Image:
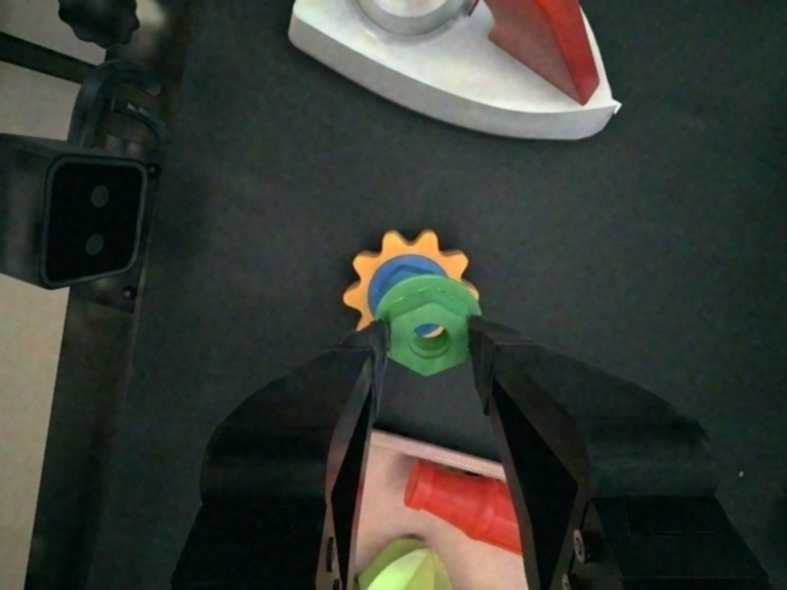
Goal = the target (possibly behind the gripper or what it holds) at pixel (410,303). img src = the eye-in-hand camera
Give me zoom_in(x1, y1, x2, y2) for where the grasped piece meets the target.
zoom_in(320, 210, 500, 390)
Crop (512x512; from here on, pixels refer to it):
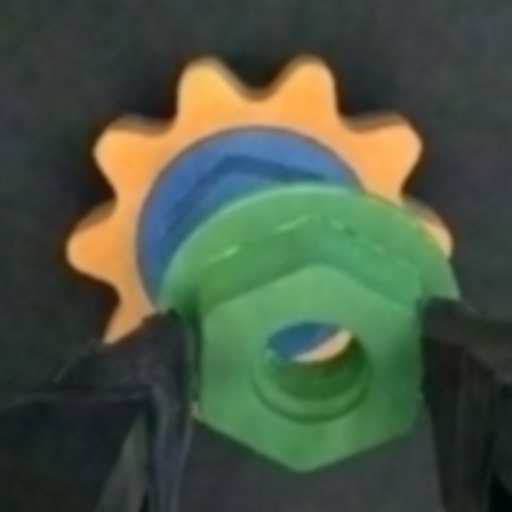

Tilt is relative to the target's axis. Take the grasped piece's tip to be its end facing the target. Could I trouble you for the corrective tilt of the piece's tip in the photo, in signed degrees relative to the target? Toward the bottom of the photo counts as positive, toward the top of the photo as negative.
+16°

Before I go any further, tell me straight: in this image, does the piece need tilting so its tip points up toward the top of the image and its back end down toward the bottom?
No

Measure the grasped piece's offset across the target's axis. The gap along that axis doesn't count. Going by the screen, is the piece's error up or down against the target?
The error is up on the screen.

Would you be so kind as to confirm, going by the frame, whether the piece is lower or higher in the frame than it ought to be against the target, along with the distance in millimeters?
Higher, 0.8 mm

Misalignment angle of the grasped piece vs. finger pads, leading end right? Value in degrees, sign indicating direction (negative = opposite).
1
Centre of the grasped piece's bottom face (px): (307, 312)
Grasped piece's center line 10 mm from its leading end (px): (310, 361)
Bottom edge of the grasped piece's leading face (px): (303, 432)
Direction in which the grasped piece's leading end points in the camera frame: [0.03, -0.49, 0.87]

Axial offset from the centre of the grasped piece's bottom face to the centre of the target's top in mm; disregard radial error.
Hard to tell when looking along the axis: probably 21 to 40 mm. A side view would help.
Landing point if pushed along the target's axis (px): (299, 261)
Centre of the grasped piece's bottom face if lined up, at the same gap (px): (258, 318)
